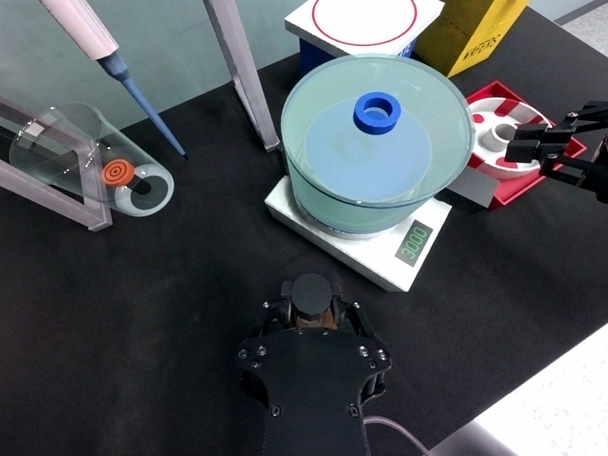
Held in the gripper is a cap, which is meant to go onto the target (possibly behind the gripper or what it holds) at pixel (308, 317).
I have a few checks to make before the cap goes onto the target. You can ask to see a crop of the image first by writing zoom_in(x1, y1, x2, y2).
zoom_in(260, 240, 370, 350)
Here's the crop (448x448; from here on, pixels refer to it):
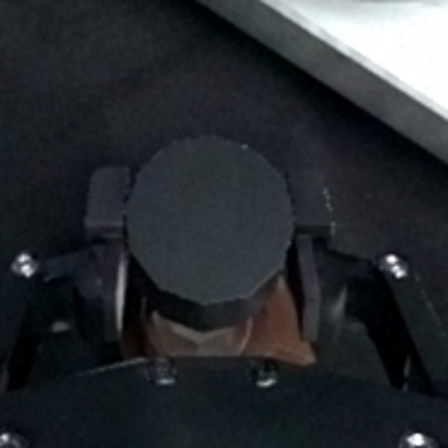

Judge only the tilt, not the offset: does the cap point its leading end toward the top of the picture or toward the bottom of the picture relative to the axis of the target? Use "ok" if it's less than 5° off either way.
Down

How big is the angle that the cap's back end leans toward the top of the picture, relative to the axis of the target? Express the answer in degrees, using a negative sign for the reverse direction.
+20

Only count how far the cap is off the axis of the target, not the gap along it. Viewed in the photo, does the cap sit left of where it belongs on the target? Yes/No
No

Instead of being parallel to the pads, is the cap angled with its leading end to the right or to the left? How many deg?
0°

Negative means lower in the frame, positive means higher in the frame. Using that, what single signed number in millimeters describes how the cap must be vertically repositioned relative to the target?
-15 mm

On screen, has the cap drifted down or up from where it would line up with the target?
Up

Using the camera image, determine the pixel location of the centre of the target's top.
[195, 316]

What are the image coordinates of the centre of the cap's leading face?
[206, 249]

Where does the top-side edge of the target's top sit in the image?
[195, 259]

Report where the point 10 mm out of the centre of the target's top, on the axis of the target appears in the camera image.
[194, 322]

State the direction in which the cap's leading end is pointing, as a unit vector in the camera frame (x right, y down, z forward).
[0.00, 0.61, 0.79]

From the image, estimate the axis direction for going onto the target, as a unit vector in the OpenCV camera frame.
[0.05, 0.30, 0.95]

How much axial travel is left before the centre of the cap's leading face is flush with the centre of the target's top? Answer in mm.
Can't tell exactly when looking along the axis: about 0 to 16 mm. A side view would help.

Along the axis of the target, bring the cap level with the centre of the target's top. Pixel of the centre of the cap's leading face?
[207, 247]

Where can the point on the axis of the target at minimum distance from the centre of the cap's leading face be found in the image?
[194, 323]
